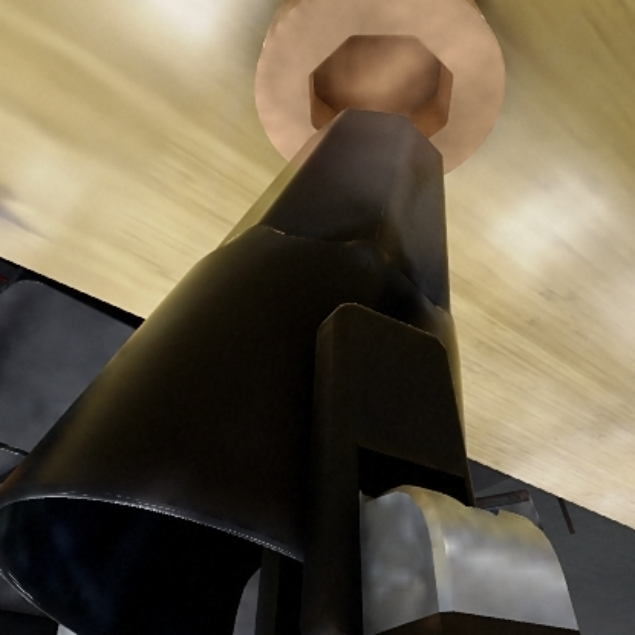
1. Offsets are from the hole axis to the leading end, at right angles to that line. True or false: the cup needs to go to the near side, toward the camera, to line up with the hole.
True

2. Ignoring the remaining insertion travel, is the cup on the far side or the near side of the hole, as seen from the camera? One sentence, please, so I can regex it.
It is on the far side.

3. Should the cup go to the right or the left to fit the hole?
It should go to the right.

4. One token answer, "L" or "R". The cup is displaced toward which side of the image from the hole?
L

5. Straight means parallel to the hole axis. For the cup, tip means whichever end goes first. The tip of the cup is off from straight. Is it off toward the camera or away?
away

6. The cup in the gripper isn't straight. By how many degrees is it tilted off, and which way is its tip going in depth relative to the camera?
7.6°, tip away from the camera

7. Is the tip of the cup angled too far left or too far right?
Too far right
